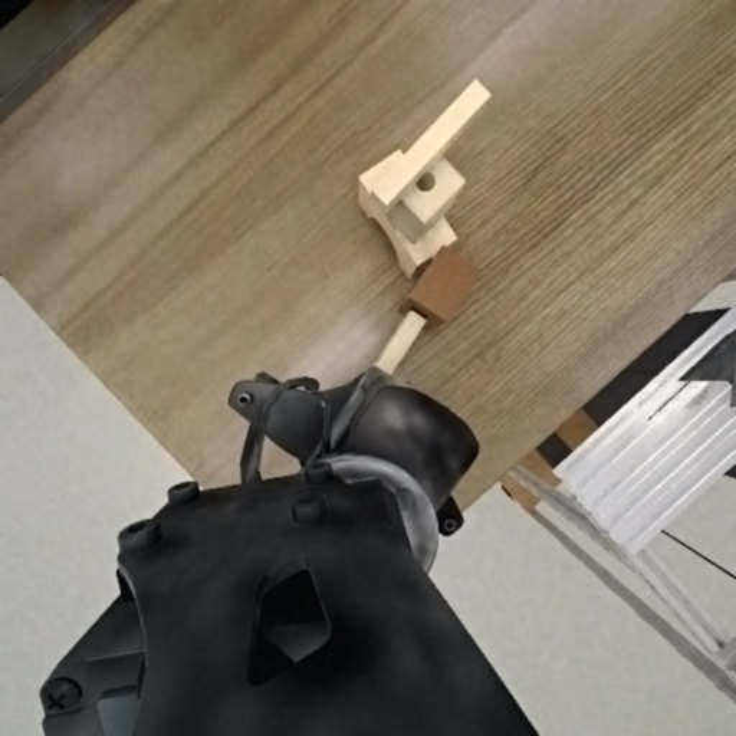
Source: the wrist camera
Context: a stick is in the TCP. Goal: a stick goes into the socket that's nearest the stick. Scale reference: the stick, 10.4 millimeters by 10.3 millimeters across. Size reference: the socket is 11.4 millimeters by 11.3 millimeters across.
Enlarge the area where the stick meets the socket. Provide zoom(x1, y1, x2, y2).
zoom(360, 250, 510, 400)
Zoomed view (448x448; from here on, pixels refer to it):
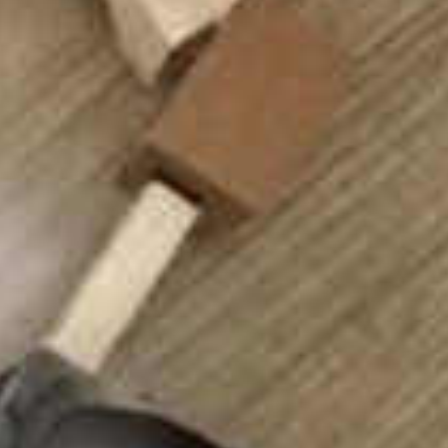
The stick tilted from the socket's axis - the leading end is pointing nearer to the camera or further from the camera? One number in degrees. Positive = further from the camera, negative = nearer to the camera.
2
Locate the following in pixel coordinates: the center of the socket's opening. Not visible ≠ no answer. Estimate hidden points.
[176, 188]
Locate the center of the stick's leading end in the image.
[171, 198]
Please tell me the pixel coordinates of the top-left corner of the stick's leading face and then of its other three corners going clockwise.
[143, 187], [156, 180], [200, 211], [185, 216]
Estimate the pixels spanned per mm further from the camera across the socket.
1.2
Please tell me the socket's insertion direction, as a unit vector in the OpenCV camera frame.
[0.54, -0.84, -0.02]
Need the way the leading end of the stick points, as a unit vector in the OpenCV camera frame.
[0.55, -0.84, 0.01]
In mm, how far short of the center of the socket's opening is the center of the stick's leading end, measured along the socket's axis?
3.1 mm
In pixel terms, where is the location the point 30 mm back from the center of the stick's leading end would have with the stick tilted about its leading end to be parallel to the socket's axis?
[87, 329]
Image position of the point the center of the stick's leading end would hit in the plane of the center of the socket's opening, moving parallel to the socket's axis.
[179, 185]
